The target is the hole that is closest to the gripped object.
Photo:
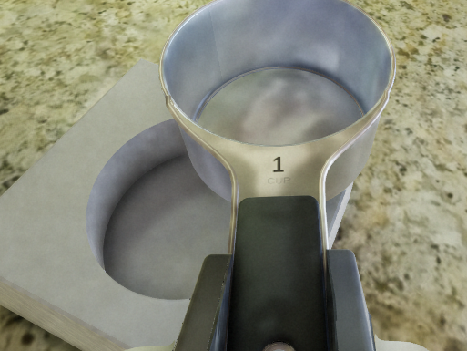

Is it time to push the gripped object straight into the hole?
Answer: Not yet. Tilt the gripped object's upper end 3° right, pivoting on its lower end. Move the gripped object 38.7 mm left and 15.6 mm to the near side. Then guide it straight in.
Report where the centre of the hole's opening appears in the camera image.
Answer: (193, 191)
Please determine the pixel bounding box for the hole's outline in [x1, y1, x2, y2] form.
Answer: [85, 114, 291, 299]
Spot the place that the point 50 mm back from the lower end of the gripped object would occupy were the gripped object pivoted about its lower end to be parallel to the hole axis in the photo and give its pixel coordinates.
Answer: (286, 44)
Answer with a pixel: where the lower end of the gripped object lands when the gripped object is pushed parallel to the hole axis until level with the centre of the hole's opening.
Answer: (279, 153)
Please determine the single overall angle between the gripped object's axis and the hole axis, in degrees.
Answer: 3°
